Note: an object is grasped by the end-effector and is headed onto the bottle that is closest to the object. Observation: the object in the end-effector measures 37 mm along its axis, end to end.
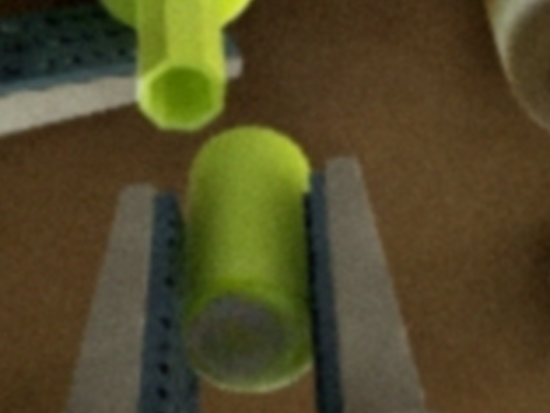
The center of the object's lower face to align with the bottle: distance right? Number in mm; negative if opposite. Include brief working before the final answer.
Leading end at (250, 176), bottle at (182, 95)
Gap along the axis ≈ 14.2 mm
Pushed straight on, it lands at (243, 120)
Its miss has a component of 59.7 px right
Scale that way ≈ 6.93 px/mm
Offset = 59.7 / 6.93 = 8.6 mm
Answer: -8.6
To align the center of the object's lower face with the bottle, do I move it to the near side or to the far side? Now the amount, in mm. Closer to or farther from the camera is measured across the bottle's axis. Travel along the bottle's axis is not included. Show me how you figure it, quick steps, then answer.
Leading end at (250, 176), bottle at (182, 95)
Gap along the axis ≈ 14.2 mm
Pushed straight on, it lands at (243, 120)
Its miss has a component of 30.3 px to the far side
Scale that way ≈ 5.82 px/mm
Offset = 30.3 / 5.82 = 5.2 mm
Answer: Near side, 5.2 mm
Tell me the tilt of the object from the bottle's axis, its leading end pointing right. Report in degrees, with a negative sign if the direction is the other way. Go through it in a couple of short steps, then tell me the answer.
Leading end at (250, 176)
30 mm back along its center line: (250, 306)
If it were straight, that would be at (265, 316)
The difference has a component of 13.7 px left
At about 8.11 px/mm, that's 13.7 / 8.11 = 1.7 mm
Its rear end leans asin(1.7 / 30) = 3° that way, so its leading end points right
Answer: +3
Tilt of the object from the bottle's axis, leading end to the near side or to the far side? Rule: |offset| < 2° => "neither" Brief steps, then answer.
If it were straight, the object would be seen about 35° from end-on
It's seen about 32° from end-on
Its rear end leans 35 - 32 = 3° to the near side, so its leading end points to the far side
Answer: Far side
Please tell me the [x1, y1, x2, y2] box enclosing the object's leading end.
[189, 124, 310, 226]
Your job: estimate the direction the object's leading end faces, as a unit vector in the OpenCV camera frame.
[0.02, -0.54, 0.84]
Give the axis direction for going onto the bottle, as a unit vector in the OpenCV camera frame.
[-0.04, -0.58, 0.81]
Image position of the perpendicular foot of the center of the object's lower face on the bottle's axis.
(185, 150)
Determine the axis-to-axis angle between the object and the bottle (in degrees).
5°
